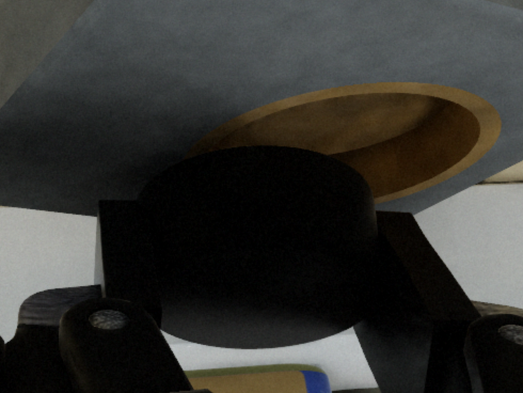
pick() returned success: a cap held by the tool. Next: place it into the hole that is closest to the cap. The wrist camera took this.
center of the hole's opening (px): [336, 157]
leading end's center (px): [251, 210]
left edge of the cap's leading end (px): [135, 223]
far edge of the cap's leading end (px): [263, 265]
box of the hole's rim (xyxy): [199, 93, 480, 209]
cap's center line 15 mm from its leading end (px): [257, 293]
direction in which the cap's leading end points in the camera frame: [0.02, -0.83, 0.56]
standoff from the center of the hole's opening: 5 mm
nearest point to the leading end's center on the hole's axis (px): [341, 186]
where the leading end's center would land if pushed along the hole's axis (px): [247, 183]
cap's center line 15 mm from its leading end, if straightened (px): [264, 298]

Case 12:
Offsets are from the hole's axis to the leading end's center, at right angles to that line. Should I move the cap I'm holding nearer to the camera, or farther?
I should move it nearer.

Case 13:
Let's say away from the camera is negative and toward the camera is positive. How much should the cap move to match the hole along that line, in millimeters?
+5 mm

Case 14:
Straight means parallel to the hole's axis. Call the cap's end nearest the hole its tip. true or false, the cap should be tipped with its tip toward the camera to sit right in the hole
true

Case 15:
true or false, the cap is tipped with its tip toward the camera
false

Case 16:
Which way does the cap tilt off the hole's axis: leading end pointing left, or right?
right
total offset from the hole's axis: 15 mm
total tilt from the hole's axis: 10.6°
